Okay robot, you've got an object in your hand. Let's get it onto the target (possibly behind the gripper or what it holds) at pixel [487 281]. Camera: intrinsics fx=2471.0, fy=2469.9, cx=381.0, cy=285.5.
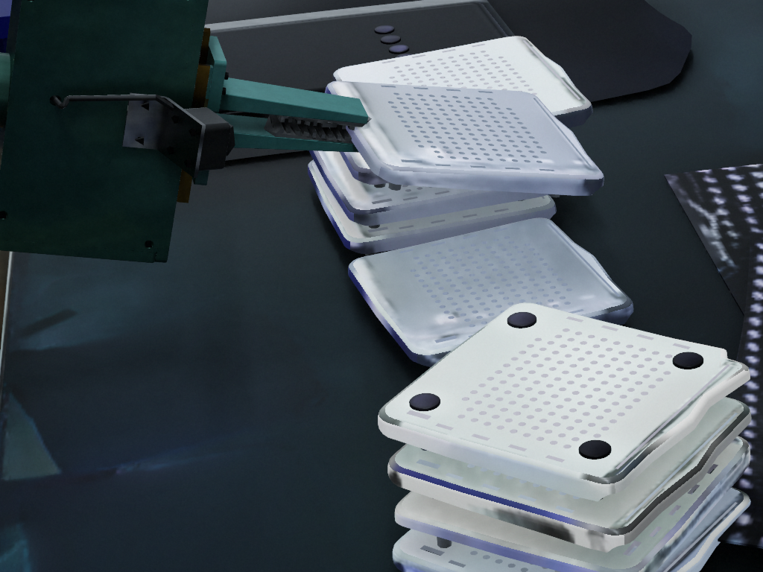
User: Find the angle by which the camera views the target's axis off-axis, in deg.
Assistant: 63
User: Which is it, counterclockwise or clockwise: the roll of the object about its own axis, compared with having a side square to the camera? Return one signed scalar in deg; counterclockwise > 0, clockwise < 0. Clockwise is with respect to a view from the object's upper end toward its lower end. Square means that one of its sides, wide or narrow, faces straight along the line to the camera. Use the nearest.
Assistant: +19
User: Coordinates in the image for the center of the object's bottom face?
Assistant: (452, 159)
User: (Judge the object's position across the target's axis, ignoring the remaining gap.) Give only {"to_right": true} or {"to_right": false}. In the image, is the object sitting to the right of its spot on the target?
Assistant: {"to_right": false}
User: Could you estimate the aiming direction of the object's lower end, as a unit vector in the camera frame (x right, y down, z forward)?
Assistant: [-0.16, 0.90, 0.41]
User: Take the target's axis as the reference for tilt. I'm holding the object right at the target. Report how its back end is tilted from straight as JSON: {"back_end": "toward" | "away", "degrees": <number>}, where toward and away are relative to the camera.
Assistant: {"back_end": "away", "degrees": 3}
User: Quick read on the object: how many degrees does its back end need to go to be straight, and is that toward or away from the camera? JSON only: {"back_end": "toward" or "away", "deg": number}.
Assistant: {"back_end": "toward", "deg": 3}
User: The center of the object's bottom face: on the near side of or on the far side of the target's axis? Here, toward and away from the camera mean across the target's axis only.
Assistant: far side
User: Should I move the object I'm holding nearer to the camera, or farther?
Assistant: I should move it nearer.
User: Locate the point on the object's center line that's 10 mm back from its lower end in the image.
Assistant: (455, 141)
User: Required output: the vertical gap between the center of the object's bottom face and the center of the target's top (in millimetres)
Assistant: 65.4
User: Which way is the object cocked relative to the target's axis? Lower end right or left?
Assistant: left
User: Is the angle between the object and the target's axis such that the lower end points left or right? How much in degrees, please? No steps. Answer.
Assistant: 14° left
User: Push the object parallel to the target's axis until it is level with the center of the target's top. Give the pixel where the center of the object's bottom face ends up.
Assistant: (460, 273)
